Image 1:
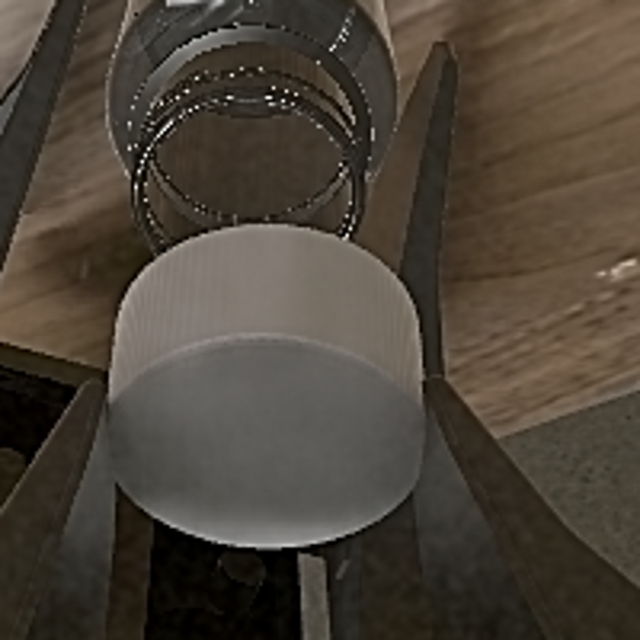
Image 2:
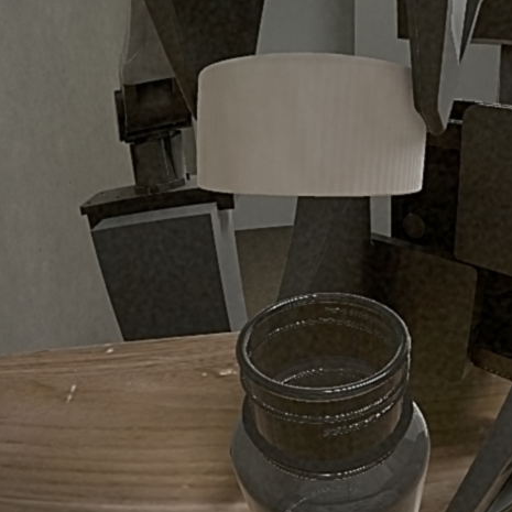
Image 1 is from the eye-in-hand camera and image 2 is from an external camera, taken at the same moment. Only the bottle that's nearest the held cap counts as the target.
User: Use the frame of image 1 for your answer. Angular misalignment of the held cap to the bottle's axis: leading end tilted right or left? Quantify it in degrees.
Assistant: 0°
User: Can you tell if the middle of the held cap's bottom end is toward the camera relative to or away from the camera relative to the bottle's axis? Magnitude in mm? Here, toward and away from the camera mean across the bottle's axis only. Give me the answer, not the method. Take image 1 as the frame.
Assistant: 4 mm away
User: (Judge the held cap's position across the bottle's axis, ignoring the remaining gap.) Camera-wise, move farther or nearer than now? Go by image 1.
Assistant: Nearer
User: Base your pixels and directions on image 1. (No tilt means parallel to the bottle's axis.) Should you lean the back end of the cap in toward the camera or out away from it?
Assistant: toward
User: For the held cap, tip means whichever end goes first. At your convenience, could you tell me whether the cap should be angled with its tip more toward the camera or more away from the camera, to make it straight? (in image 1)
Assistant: Away
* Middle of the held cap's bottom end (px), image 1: (266,341)
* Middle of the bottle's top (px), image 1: (247,200)
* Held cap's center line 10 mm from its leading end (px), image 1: (264,400)
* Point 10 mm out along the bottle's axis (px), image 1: (245,237)
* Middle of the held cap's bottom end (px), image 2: (309,181)
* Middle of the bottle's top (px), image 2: (322,334)
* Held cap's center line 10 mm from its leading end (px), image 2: (312,122)
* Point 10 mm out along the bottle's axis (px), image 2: (319,287)
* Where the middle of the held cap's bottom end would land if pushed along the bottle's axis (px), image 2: (317,319)
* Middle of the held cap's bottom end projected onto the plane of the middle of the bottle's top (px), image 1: (267,227)
